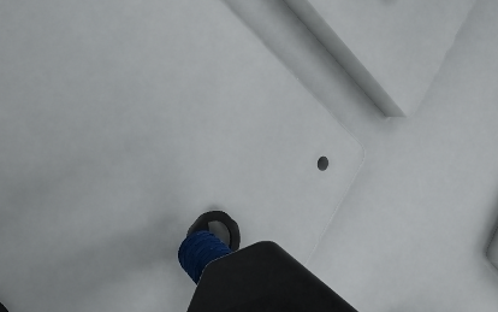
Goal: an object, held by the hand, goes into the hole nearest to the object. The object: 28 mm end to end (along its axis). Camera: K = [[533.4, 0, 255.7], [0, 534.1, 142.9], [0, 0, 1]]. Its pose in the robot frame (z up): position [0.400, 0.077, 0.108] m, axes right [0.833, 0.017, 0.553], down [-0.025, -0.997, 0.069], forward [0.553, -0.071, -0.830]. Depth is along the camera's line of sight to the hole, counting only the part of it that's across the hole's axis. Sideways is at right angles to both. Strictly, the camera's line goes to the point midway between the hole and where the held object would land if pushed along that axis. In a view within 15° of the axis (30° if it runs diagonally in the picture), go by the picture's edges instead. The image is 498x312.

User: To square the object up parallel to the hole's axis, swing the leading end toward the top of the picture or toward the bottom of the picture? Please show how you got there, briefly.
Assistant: Leading end at (198,250)
10 mm back along its center line: (220,272)
If it were straight, that would be at (226,265)
The difference has a component of 8.8 px toward the bottom of the picture
At about 6.21 px/mm, that's 8.8 / 6.21 = 1.4 mm
Its back end leans asin(1.4 / 10) = 8° that way, so its leading end points toward the top of the picture
Answer: down

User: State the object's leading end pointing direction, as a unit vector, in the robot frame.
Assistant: [0.10, 0.11, -0.99]

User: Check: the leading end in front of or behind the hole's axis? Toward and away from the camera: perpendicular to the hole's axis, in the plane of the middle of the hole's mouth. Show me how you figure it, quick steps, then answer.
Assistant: Leading end at (198,250), hole at (213,242)
Gap along the axis ≈ 7.8 mm
Pushed straight in, it lands at (179,241)
Its miss has a component of 31.1 px toward the viewer
Scale that way ≈ 4.35 px/mm
Offset = 31.1 / 4.35 = 7.1 mm
Answer: in front

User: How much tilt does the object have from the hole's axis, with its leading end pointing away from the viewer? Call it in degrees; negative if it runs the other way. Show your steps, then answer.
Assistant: Leading end at (198,250)
10 mm back along its center line: (220,272)
If it were straight, that would be at (226,265)
The difference has a component of 1.8 px toward the viewer
At about 4.99 px/mm, that's 1.8 / 4.99 = 0.4 mm
Its back end leans asin(0.4 / 10) = 2° that way, so its leading end points away from the viewer
Answer: 2

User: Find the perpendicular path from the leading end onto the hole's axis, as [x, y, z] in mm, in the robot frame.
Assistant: [7.5, -1.3, 0.0]

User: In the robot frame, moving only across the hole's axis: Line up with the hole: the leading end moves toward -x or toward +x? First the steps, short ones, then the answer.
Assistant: Move toward the bottom of the picture ≈ -2.6 mm, along [-0.49, -0.87, 0.00]
Move away from the viewer ≈ 7.2 mm, along [0.87, -0.49, 0.00]
x: -2.6 × -0.49 + 7.2 × 0.87 = 7.5 mm
Answer: +x
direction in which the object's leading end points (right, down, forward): [-0.46, -0.18, 0.87]
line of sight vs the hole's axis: 32 deg
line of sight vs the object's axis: 30 deg
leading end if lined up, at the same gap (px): (233,251)
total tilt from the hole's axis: 8 deg
